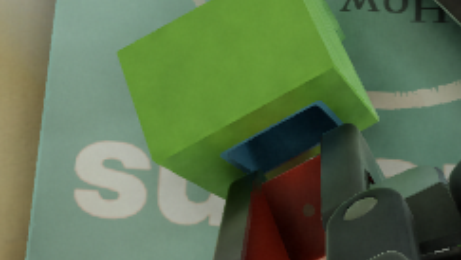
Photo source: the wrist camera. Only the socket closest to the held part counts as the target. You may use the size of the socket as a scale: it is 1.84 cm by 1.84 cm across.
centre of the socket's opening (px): x=286, y=141
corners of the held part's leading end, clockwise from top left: x=251, y=187, x=330, y=147, x=347, y=157, x=275, y=194
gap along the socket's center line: 3.8 mm
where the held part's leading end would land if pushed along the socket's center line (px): x=293, y=153
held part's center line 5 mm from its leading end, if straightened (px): x=311, y=196

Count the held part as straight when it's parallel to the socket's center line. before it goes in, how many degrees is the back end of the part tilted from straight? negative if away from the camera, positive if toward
-8°

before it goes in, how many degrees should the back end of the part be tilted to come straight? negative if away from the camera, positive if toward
+8°

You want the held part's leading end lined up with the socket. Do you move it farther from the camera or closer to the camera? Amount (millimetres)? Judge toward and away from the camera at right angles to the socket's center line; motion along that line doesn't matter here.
7.7 mm closer

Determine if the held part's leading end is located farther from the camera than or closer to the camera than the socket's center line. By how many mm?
7.7 mm farther

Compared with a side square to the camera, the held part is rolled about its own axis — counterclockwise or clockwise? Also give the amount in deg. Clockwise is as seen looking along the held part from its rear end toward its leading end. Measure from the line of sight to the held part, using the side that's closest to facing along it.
10 deg counterclockwise
